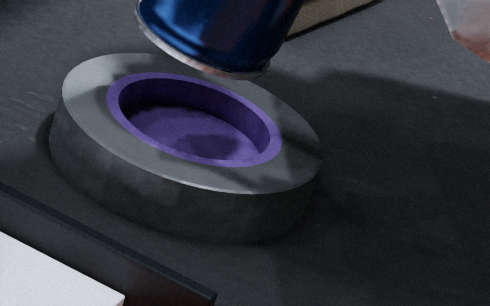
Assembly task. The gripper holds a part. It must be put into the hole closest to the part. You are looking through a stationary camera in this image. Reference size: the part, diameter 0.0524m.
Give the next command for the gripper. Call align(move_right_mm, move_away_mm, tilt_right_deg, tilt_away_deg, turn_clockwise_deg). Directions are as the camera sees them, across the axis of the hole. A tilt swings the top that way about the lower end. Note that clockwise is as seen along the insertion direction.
align(6.6, 6.5, -8, 0, 0)
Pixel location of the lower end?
(200, 38)
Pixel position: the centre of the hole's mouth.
(194, 117)
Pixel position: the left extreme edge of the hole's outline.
(119, 93)
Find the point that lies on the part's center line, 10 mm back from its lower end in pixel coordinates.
(212, 14)
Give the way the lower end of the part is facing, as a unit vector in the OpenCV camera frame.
[-0.42, 0.79, 0.44]
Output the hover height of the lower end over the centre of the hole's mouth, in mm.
33.4 mm
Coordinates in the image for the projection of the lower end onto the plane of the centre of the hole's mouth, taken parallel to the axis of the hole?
(175, 119)
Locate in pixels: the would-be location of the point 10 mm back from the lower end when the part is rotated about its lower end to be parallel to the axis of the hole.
(208, 12)
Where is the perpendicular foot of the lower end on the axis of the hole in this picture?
(220, 36)
